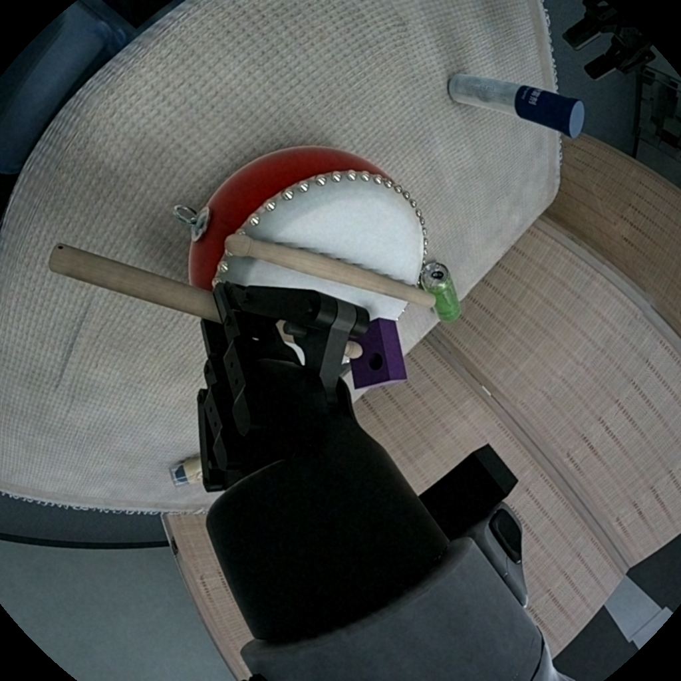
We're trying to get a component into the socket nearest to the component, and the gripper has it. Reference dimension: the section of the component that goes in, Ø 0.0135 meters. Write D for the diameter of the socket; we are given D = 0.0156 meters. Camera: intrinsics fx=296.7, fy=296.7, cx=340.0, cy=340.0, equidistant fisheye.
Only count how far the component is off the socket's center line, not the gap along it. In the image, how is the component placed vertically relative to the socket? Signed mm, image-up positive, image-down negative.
+7.5 mm
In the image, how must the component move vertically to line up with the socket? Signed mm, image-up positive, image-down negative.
-7.5 mm
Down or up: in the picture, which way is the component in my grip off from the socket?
up
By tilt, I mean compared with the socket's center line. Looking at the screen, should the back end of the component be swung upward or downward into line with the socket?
downward
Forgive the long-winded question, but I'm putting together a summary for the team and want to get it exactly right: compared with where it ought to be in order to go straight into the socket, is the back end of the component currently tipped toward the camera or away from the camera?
Away
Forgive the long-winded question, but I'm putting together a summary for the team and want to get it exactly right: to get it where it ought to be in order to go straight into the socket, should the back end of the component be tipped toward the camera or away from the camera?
Toward
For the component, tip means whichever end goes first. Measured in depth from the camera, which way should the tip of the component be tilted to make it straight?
Away from the camera
